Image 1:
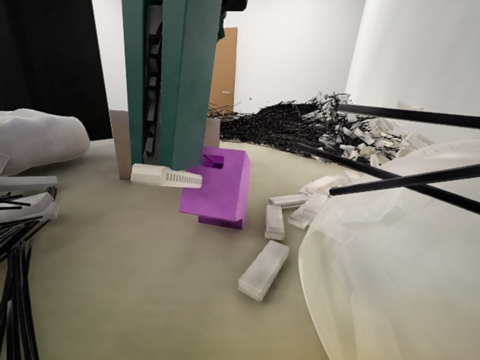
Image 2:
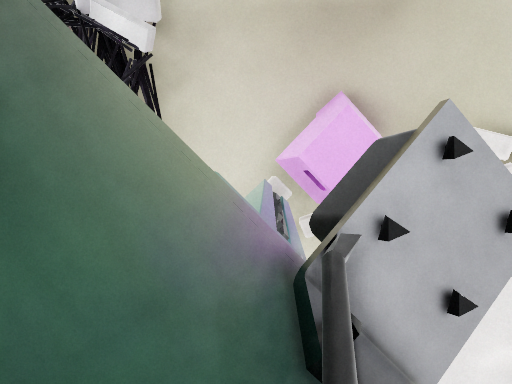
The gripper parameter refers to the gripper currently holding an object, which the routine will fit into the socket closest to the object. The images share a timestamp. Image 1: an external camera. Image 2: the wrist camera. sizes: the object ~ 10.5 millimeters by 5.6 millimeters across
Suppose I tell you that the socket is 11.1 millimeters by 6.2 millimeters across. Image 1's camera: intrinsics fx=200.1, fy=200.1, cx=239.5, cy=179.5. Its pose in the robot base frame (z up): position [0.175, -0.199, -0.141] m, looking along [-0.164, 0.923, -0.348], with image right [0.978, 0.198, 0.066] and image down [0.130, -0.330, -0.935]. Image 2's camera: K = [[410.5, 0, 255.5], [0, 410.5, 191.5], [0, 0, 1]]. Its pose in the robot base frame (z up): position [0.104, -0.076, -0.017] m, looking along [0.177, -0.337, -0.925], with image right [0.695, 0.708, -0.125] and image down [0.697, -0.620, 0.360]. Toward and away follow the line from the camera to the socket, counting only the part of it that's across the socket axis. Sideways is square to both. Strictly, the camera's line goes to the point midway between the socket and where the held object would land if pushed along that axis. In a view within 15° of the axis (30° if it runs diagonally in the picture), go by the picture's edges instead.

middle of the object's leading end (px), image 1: (191, 180)
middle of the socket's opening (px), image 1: (212, 161)
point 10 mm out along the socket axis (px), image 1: (205, 156)
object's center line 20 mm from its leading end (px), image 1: (168, 177)
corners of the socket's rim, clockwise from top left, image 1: (202, 153), (224, 156), (222, 169), (200, 166)
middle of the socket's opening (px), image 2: (315, 180)
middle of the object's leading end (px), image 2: (283, 184)
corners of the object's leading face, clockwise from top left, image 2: (272, 174), (275, 175), (293, 193), (290, 192)
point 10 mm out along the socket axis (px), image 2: (297, 199)
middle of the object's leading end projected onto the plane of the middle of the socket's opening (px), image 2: (295, 170)
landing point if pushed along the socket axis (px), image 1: (197, 183)

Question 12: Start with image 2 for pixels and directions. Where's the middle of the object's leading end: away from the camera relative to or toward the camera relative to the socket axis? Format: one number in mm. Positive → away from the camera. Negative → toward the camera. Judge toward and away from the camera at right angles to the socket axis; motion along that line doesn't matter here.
+9.7

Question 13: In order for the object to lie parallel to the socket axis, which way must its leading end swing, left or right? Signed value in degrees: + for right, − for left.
0

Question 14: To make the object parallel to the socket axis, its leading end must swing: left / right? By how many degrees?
0°

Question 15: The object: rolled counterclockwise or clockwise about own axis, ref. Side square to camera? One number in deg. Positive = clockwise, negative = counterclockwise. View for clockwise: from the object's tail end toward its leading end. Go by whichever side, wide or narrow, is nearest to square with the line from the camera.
+10

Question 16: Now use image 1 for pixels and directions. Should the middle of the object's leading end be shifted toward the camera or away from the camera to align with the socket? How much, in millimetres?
1.3 mm toward

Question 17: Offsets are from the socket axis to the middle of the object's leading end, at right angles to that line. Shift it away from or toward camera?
Toward
